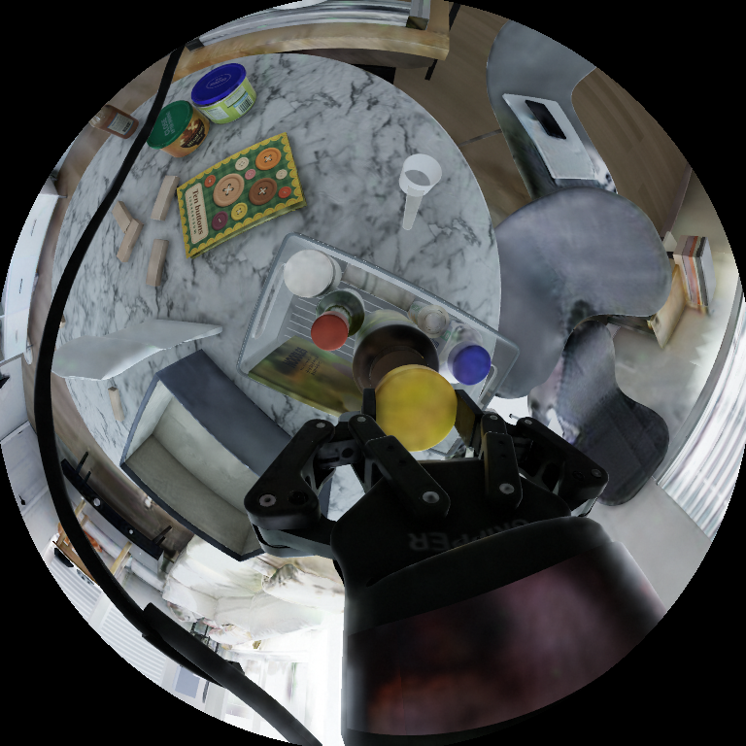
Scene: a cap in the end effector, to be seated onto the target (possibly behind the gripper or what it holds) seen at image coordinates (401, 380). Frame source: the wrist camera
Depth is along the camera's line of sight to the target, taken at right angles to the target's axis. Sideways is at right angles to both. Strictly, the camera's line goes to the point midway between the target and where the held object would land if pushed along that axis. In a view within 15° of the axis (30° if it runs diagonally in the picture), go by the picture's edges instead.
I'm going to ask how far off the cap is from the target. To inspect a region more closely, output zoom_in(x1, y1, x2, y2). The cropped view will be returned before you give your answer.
zoom_in(350, 310, 500, 460)
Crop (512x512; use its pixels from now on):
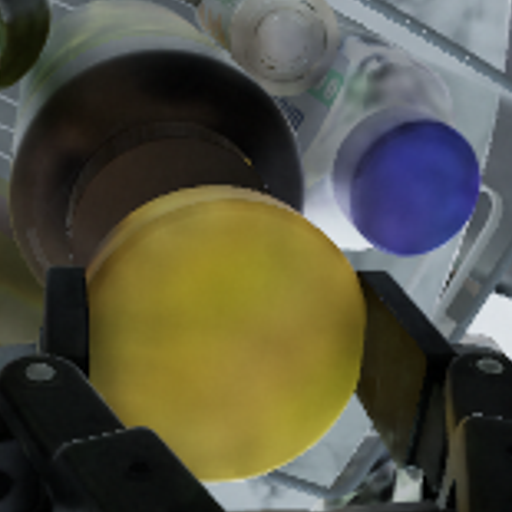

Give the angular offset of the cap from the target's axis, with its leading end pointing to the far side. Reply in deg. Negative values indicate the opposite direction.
7

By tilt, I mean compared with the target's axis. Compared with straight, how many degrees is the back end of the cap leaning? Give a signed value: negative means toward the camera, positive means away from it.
-7°

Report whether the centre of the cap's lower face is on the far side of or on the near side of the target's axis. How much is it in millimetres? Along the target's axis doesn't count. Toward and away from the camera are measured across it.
3.5 mm to the far side

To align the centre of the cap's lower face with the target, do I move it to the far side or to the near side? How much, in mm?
3.5 mm to the near side

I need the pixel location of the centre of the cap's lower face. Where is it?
(211, 325)

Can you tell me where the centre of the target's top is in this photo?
(175, 239)

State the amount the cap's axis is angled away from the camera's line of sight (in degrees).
22

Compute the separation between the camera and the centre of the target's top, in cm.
20.6 cm

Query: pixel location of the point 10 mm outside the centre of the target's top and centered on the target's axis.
(181, 256)

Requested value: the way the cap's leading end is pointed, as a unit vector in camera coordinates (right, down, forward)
[-0.04, -0.20, 0.98]

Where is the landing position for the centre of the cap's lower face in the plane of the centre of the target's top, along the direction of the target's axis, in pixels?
(183, 251)

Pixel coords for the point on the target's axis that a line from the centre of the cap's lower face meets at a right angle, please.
(202, 311)

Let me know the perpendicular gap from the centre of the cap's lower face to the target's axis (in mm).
3.5
